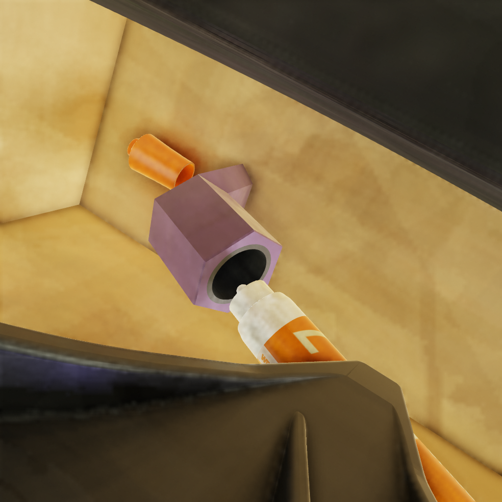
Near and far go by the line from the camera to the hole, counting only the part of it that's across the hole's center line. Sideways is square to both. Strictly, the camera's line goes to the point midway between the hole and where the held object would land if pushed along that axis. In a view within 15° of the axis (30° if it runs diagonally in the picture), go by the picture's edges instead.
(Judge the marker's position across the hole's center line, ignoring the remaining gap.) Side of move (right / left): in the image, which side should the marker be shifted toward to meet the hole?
Right
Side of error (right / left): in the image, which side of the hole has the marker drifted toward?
Left
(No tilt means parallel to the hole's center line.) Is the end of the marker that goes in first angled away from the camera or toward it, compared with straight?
toward
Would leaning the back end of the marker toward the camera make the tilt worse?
No
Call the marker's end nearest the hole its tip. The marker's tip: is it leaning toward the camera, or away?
toward
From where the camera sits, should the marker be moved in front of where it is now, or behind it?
behind
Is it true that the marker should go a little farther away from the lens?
Yes
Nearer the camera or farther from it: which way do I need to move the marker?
Farther from it.
